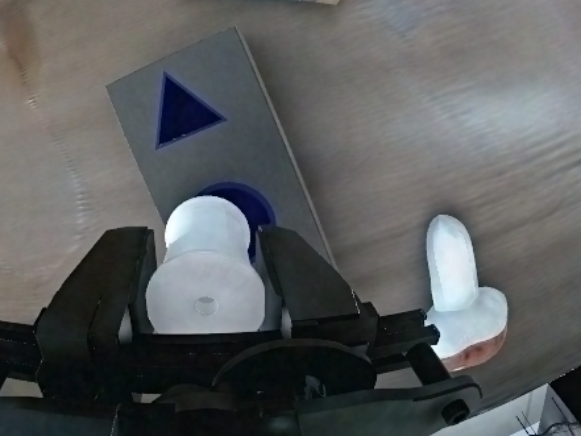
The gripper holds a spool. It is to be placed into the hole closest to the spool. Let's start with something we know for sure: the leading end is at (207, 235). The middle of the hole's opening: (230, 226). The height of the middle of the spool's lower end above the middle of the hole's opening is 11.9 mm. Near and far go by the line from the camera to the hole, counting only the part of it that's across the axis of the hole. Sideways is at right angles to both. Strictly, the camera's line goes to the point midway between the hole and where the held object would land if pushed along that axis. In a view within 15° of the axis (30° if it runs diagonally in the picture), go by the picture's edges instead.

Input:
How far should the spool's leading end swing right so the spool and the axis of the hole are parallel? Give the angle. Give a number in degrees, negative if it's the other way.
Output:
9

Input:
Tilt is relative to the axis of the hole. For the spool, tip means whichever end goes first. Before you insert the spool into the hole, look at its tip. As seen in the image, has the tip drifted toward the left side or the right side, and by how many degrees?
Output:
The left side, 9 degrees
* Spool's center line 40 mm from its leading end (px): (206, 289)
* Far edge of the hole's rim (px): (215, 258)
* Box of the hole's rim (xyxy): [191, 188, 270, 262]
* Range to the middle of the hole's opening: 15.4 cm
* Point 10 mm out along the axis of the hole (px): (226, 235)
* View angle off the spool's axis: 21°
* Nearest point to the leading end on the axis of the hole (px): (226, 237)
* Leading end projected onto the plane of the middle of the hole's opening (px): (213, 224)
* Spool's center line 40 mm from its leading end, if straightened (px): (181, 288)
